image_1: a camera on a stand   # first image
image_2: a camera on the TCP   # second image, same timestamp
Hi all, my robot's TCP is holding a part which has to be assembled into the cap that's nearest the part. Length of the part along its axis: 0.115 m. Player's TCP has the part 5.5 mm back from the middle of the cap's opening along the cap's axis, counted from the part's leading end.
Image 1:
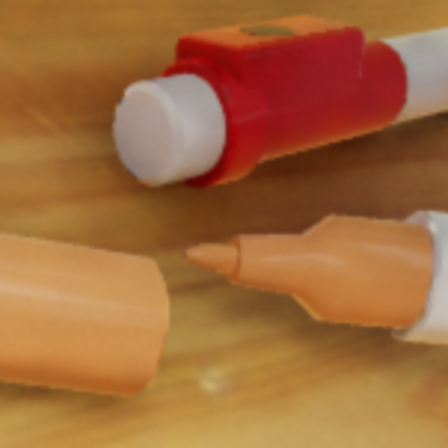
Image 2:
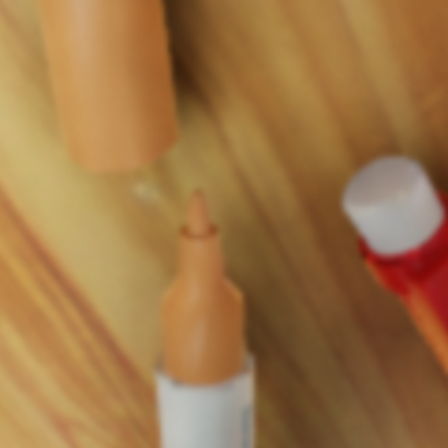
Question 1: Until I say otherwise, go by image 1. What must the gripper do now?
Tilt the part's tail end 4° toward the bottom of the picture and 8° to the far side, pivoting on its leading end. Move the part 7 mm toward the bottom of the picture and 4 mm to the near side. Then guide it straight in.
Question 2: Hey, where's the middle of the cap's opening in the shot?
(140, 328)
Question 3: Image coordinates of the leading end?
(184, 254)
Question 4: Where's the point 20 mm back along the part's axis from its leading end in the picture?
(371, 272)
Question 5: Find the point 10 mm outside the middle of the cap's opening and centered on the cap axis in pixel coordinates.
(233, 342)
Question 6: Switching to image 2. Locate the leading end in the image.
(197, 191)
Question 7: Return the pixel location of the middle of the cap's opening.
(122, 144)
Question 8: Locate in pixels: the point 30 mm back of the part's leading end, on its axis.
(205, 397)
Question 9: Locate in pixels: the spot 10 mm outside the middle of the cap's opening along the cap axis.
(134, 215)
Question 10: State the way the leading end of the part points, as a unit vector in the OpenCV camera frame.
[0.01, -0.74, -0.68]
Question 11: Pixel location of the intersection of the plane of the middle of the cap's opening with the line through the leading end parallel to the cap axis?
(193, 150)
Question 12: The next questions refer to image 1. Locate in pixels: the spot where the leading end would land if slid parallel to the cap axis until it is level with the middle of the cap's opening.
(133, 245)
